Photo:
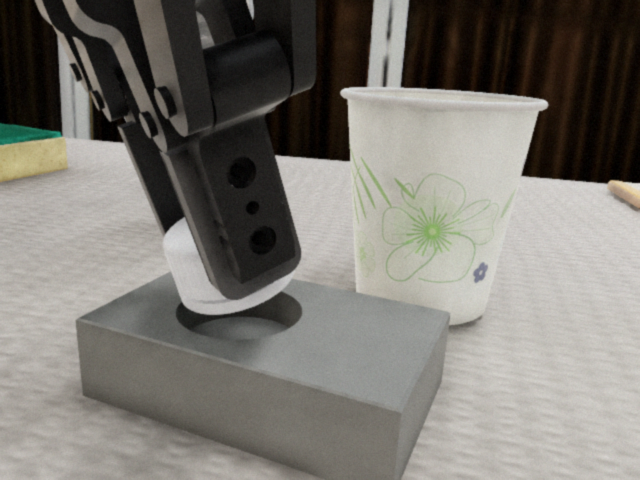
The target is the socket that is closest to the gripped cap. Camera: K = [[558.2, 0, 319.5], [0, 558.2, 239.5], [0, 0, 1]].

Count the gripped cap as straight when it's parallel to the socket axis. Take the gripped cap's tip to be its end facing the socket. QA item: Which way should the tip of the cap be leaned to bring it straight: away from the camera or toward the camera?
The tip should be leaned 7° toward the camera.
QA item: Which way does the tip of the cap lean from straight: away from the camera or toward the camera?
The tip leans 7° away from the camera.
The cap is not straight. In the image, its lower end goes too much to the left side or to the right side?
right
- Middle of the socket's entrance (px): x=240, y=309
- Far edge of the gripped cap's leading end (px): x=236, y=254
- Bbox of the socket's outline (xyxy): [176, 285, 301, 339]
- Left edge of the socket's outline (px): x=176, y=310
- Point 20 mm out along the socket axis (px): x=240, y=241
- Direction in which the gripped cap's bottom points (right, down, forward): [0.20, 0.87, 0.45]
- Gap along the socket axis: 8.8 mm
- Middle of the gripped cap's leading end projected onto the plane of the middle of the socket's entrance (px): x=238, y=309
